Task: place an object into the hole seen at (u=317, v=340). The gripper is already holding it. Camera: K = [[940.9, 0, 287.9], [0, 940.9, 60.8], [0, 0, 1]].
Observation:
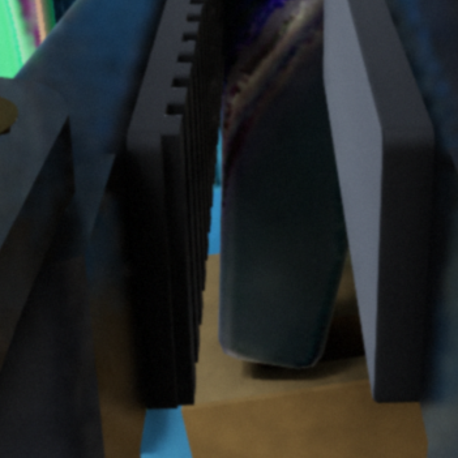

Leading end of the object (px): (281, 355)
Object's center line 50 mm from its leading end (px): (275, 19)
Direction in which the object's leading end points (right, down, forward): [0.01, 0.94, 0.35]
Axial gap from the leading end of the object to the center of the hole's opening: 2.6 mm
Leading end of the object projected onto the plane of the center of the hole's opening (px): (284, 370)
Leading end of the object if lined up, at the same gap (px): (314, 325)
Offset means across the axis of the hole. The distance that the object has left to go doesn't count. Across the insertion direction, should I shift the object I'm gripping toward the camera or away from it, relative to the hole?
I should shift it away from the camera.
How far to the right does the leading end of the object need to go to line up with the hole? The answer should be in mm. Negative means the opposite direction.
5.4
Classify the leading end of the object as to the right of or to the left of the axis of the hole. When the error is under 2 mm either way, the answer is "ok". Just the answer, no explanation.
Left
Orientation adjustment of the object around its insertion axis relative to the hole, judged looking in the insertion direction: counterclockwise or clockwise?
counterclockwise
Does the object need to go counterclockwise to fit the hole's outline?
Yes
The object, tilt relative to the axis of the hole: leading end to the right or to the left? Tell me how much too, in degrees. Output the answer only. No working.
Left, 8°
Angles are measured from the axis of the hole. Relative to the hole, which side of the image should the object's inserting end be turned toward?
Right
